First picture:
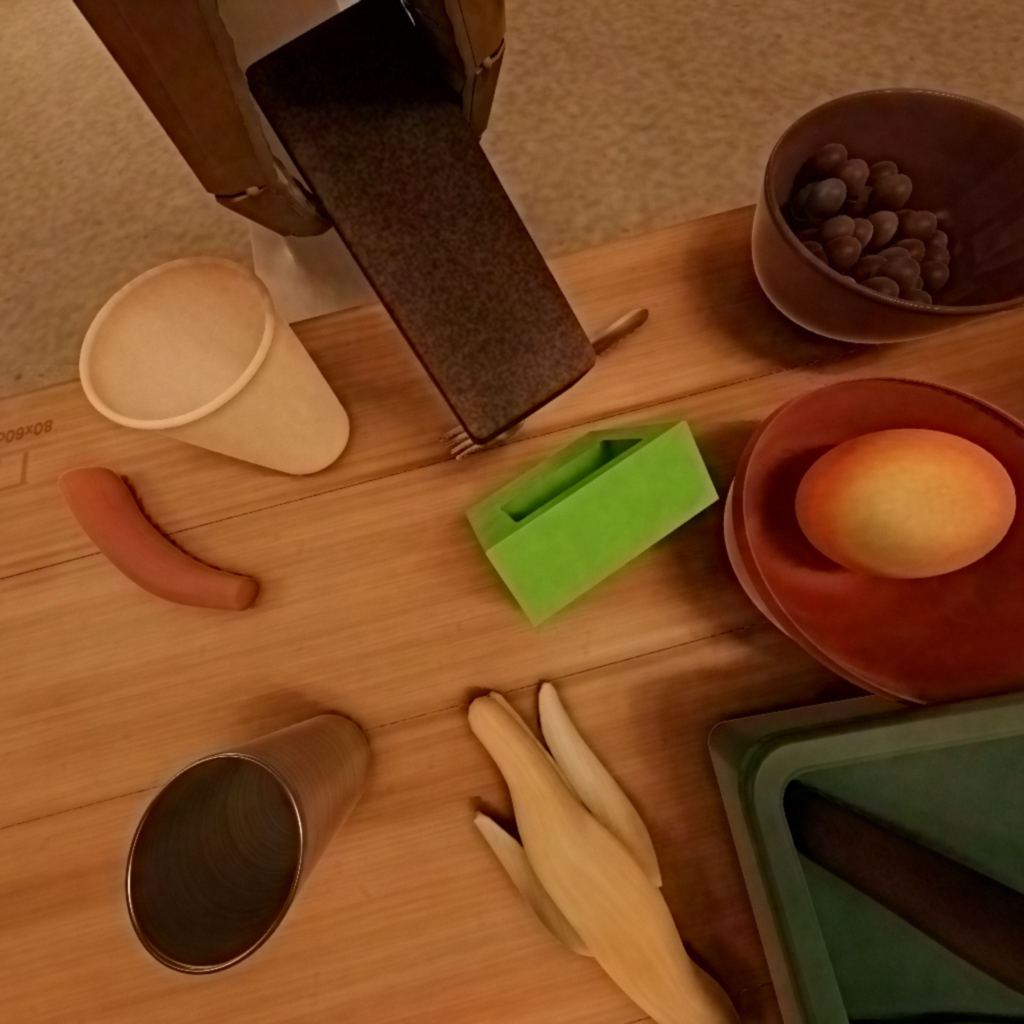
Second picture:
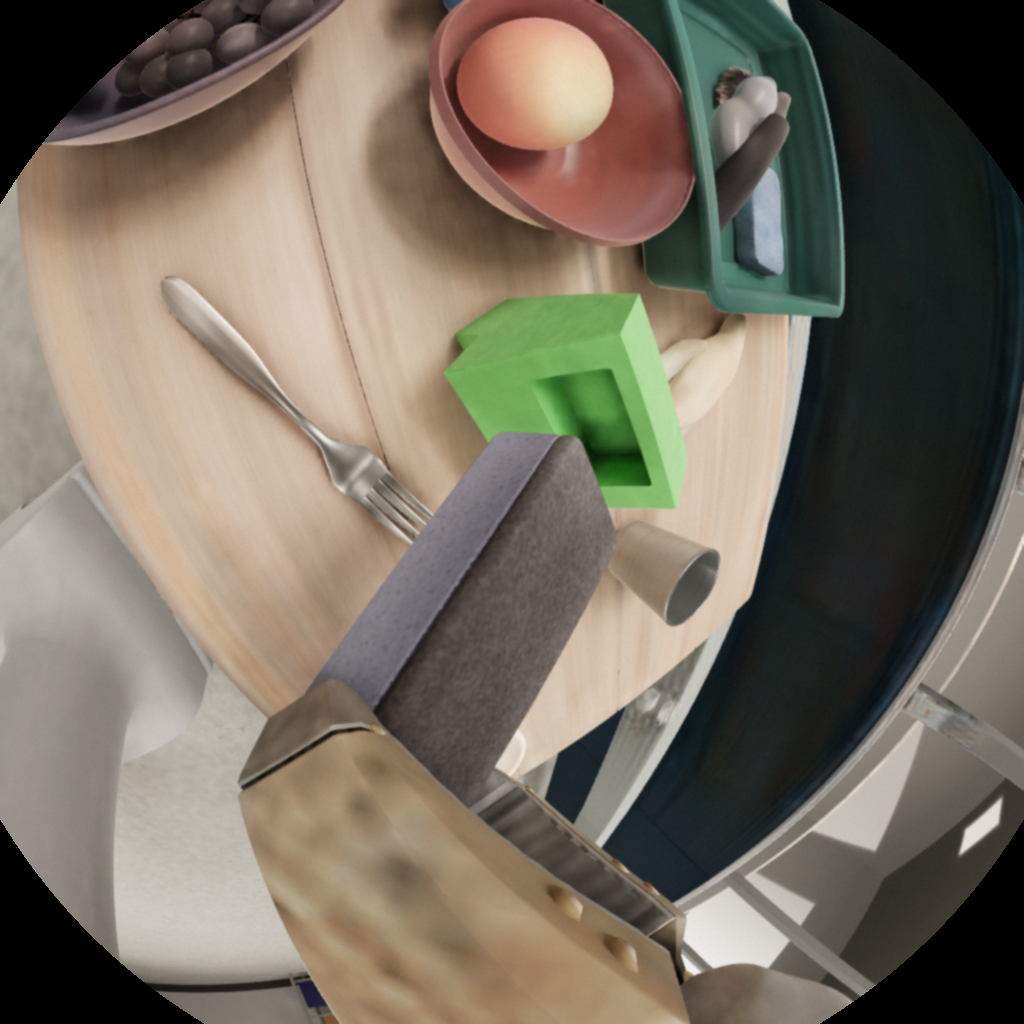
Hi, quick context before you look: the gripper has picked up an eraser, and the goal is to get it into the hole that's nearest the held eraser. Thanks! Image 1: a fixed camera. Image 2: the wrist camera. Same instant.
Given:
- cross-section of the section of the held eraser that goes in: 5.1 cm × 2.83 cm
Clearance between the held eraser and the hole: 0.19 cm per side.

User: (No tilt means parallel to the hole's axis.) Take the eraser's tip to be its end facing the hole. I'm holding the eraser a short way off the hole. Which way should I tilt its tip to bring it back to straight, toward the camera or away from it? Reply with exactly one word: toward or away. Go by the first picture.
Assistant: away

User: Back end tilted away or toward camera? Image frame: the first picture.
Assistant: away

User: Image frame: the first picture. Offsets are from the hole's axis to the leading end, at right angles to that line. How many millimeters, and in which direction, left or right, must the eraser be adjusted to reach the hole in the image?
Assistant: 1.2 mm, left

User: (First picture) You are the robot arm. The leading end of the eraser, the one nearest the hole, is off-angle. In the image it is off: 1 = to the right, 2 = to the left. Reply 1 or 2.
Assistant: 1

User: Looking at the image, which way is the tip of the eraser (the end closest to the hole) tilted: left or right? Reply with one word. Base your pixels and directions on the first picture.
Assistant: right

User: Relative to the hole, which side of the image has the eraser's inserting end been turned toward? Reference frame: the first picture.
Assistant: Right

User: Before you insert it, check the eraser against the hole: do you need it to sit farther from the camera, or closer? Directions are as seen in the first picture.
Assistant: Closer
